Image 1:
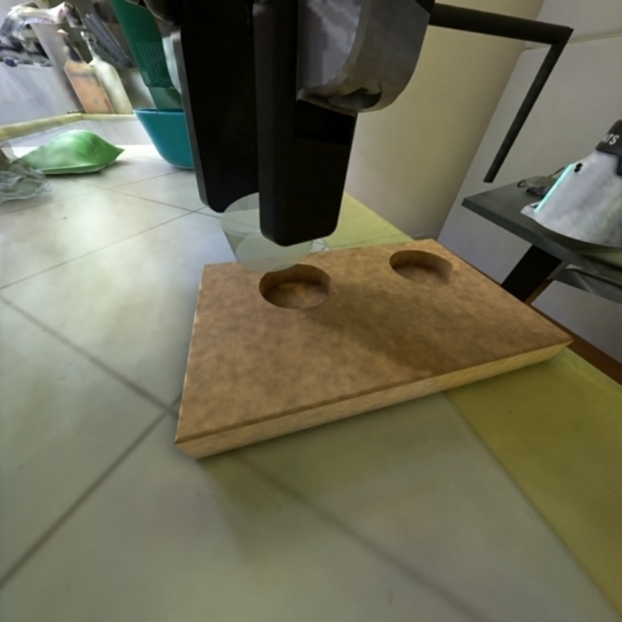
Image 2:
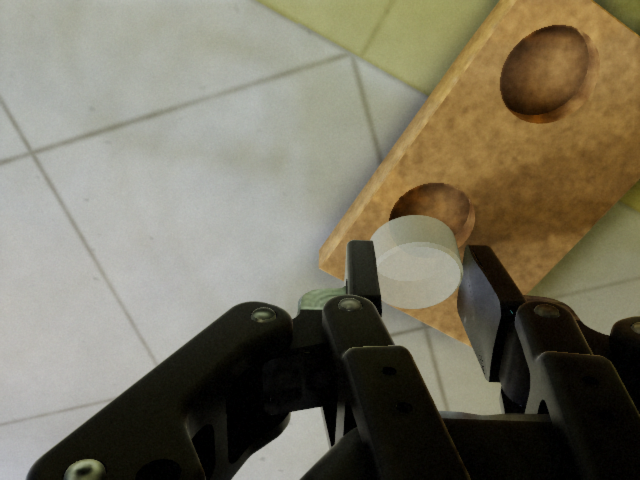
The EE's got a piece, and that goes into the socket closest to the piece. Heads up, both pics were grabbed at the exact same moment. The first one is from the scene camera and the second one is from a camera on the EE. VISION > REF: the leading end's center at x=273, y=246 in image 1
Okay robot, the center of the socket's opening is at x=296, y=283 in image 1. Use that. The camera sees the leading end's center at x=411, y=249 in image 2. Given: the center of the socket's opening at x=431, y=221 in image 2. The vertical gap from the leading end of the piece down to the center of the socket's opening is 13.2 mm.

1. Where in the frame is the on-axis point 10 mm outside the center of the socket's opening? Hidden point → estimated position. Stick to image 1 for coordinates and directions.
x=295, y=260
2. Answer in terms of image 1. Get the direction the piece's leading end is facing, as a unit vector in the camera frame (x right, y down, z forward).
[0.10, 0.62, 0.78]
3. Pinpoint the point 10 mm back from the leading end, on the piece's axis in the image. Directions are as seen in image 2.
x=415, y=272
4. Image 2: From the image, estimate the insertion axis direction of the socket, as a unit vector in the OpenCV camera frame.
[0.01, -0.50, 0.86]
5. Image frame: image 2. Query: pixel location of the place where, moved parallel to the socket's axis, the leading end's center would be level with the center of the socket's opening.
x=406, y=228
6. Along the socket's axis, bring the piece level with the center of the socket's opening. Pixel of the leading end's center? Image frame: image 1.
x=277, y=277
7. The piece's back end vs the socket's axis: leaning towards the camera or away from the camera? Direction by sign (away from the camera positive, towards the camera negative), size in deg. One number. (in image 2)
10
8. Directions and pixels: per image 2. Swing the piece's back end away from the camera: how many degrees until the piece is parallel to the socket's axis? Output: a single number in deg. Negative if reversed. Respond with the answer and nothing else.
-10
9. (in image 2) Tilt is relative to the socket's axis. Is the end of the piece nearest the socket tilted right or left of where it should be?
right
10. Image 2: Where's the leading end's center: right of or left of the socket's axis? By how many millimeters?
left, 8.4 mm
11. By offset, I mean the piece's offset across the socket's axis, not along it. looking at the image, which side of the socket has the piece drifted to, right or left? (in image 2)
left
